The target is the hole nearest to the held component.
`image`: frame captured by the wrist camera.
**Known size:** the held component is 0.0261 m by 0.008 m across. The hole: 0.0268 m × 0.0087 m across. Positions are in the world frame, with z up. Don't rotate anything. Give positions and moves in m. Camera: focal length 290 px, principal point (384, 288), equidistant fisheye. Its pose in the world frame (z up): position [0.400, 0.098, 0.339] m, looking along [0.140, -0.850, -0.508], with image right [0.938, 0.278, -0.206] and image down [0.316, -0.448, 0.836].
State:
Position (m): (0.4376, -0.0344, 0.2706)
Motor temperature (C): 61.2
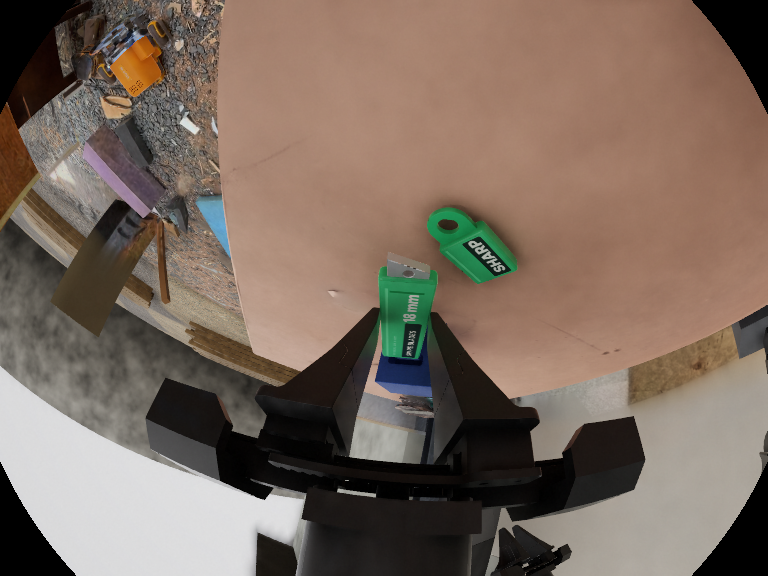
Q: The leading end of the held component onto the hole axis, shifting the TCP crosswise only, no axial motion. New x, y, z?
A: (0.4375, -0.0345, 0.2711)
